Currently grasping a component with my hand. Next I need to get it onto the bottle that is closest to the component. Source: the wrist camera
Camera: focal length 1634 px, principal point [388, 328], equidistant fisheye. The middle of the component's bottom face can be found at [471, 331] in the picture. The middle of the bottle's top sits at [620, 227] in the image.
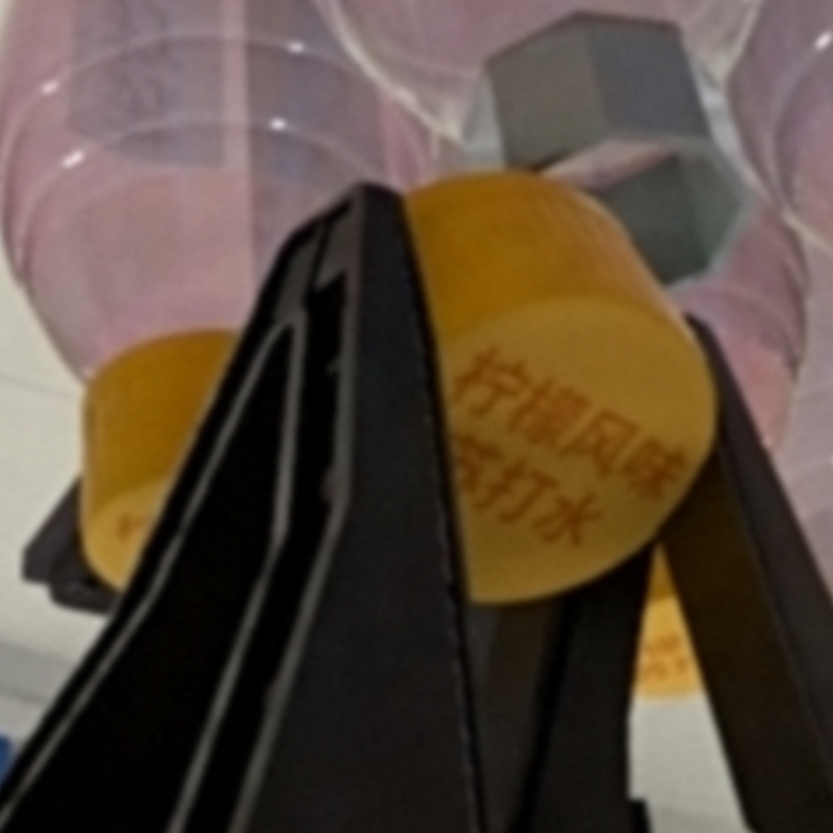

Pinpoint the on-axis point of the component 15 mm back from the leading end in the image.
[527, 434]
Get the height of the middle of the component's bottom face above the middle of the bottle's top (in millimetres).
11 mm
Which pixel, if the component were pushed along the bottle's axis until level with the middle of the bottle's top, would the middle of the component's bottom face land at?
[457, 240]
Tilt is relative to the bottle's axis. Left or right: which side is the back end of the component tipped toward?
Right
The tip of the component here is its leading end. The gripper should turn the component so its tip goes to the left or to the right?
So the tip goes to the right.
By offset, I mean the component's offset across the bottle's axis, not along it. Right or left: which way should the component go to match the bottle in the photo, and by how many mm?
Right, 15 mm
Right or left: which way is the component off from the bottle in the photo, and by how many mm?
Left, 15 mm
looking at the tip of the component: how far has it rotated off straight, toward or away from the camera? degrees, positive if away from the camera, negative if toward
+15°
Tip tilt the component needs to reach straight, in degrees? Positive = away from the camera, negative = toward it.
-15°
